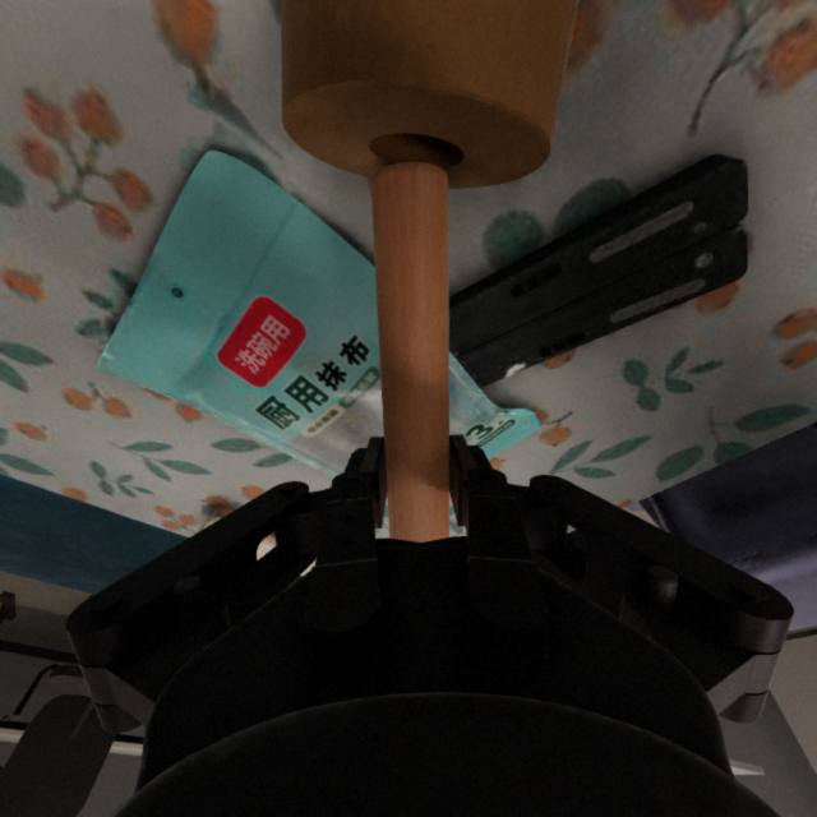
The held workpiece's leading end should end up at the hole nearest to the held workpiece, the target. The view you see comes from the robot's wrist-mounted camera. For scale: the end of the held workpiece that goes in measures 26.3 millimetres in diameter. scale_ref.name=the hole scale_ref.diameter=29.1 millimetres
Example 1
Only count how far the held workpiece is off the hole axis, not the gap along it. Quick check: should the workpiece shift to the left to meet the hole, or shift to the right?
It should shift to the right.

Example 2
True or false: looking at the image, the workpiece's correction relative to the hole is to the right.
True

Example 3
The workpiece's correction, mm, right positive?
1.9 mm

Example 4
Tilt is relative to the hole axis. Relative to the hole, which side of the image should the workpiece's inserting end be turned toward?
Right

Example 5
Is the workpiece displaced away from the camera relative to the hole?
Yes

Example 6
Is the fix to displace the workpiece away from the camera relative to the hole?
No

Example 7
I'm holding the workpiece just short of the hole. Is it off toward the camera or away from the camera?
It's off away from the camera.
